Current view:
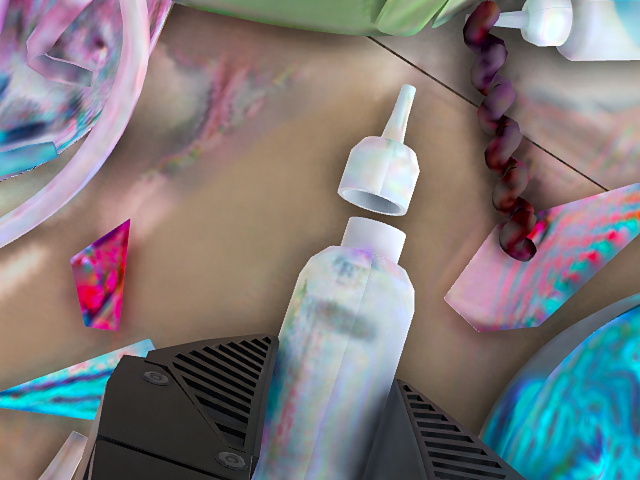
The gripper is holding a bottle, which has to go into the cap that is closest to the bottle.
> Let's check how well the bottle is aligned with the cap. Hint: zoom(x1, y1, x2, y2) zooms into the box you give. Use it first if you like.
zoom(240, 130, 540, 430)
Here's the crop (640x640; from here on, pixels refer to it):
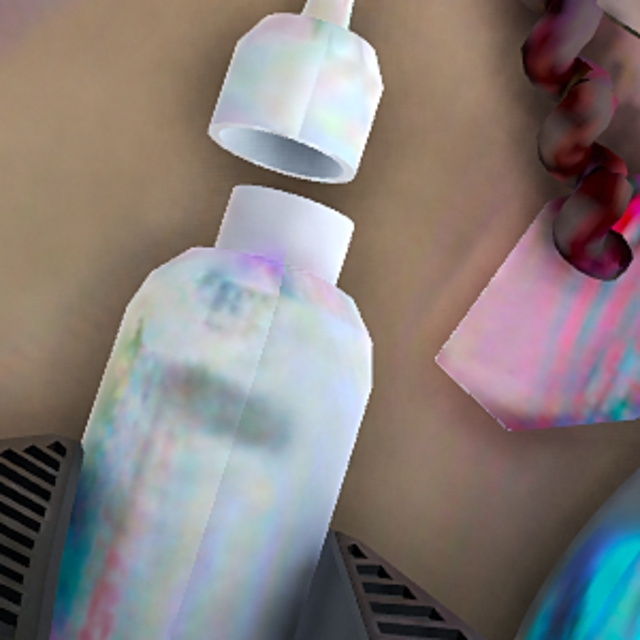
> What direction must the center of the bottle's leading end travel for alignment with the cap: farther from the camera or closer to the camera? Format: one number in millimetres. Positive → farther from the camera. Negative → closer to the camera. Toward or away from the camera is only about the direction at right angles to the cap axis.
7
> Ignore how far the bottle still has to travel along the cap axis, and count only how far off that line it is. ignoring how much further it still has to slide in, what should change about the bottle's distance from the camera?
make it farther
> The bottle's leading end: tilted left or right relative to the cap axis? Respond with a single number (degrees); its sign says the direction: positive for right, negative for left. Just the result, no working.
0
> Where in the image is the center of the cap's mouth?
(281, 153)
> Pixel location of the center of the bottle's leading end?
(293, 207)
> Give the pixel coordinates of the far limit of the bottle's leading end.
(289, 218)
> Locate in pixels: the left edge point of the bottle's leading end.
(233, 188)
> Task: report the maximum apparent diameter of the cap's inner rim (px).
131
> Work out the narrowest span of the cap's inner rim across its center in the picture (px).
33
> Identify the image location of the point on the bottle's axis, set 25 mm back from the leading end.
(230, 402)
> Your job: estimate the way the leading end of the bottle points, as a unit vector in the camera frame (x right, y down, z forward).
[0.31, -0.94, 0.15]
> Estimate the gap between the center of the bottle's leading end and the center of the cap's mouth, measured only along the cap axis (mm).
8
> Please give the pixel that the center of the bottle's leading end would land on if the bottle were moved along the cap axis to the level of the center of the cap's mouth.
(312, 147)
